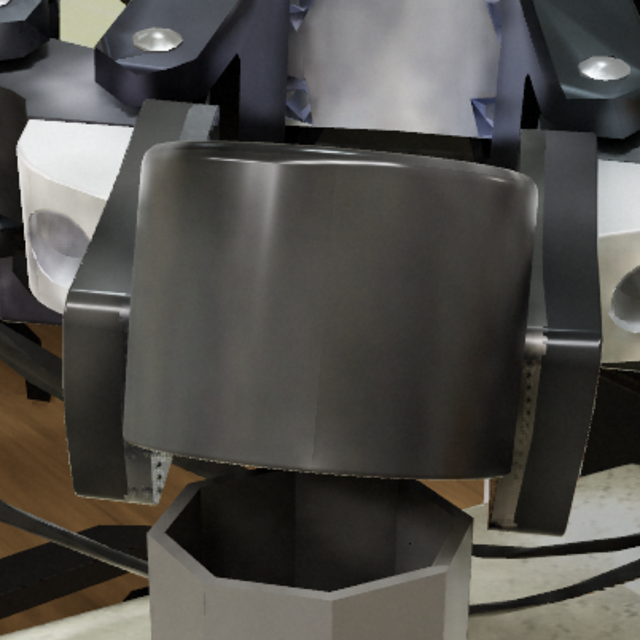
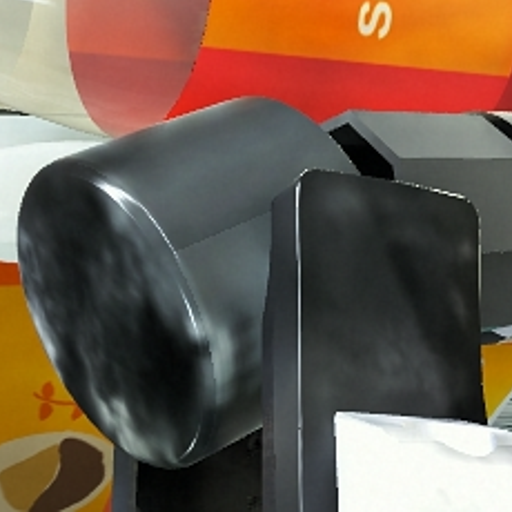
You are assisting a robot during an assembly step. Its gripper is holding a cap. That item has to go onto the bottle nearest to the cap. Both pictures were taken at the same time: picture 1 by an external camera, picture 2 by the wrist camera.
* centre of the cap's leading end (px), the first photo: (316, 457)
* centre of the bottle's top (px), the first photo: (311, 525)
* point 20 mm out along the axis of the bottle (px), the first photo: (312, 302)
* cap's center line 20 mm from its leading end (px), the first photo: (338, 216)
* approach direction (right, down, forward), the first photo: [0.00, 0.85, 0.53]
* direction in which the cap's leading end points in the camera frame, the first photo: [-0.09, 0.97, 0.24]
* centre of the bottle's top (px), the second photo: (338, 232)
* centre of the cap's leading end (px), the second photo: (290, 236)
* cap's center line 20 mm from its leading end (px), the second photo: (140, 305)
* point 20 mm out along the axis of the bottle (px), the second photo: (182, 238)
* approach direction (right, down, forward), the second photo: [0.75, 0.05, 0.66]
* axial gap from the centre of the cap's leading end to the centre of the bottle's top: 6 mm
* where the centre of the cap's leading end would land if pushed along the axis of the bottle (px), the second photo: (336, 234)
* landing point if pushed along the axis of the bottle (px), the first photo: (315, 525)
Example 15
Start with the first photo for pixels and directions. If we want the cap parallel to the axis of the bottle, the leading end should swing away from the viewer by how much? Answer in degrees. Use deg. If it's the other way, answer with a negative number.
18.0
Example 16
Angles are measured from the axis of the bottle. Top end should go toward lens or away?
toward
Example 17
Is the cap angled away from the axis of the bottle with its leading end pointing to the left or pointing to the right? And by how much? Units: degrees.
left, 4.9°
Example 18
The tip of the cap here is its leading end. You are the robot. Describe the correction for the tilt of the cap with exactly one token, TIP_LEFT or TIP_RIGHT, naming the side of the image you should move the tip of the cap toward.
TIP_RIGHT
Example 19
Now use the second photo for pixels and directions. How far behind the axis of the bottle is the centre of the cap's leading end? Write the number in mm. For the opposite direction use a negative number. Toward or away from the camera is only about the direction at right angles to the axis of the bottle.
0
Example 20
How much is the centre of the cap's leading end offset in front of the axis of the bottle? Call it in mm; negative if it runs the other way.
0
